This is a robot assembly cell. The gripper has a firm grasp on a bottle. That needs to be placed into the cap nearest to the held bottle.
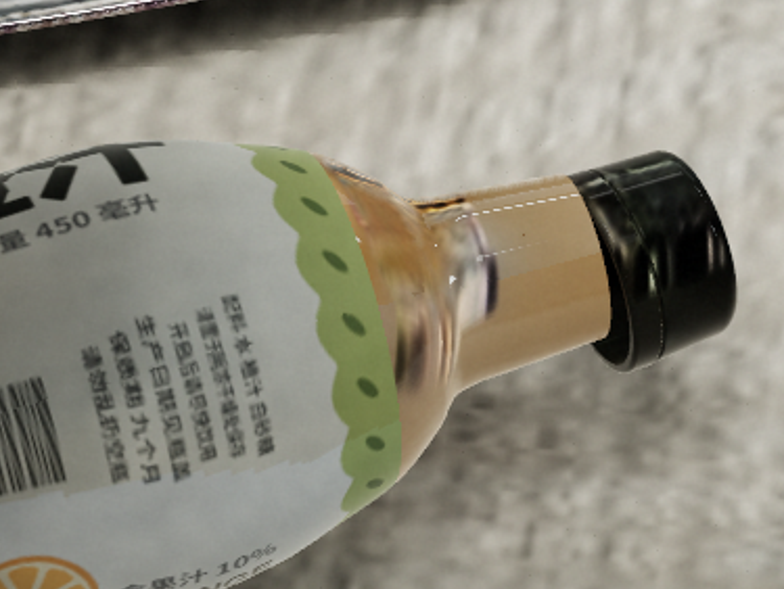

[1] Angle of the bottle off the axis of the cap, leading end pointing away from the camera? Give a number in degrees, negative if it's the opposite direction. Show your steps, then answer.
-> If it were straight, the bottle would be seen about 73° from end-on
It's seen about 76° from end-on
Its rear end leans 76 - 73 = 3° further from the camera, so its leading end points nearer to the camera
So: -3
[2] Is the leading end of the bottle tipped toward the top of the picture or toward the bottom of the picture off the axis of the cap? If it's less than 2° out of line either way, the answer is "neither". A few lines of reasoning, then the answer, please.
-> Leading end at (581, 255)
50 mm back along its center line: (270, 339)
If it were straight, that would be at (281, 363)
The difference has a component of 26.0 px toward the top of the picture
At about 6.65 px/mm, that's 26.0 / 6.65 = 3.9 mm
Its rear end leans asin(3.9 / 50) = 4° that way, so its leading end points toward the bottom of the picture
So: down
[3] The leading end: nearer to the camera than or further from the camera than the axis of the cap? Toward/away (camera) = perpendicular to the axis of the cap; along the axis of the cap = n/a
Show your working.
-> Leading end at (581, 255), cap at (589, 277)
Gap along the axis ≈ 2.0 mm
Pushed straight in, it lands at (593, 251)
Its miss has a component of 12.1 px nearer to the camera
Scale that way ≈ 1.94 px/mm
Offset = 12.1 / 1.94 = 6.2 mm
So: nearer
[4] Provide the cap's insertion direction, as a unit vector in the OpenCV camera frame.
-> [0.90, -0.33, 0.29]
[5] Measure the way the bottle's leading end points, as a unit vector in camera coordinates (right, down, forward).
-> [0.94, -0.26, 0.24]
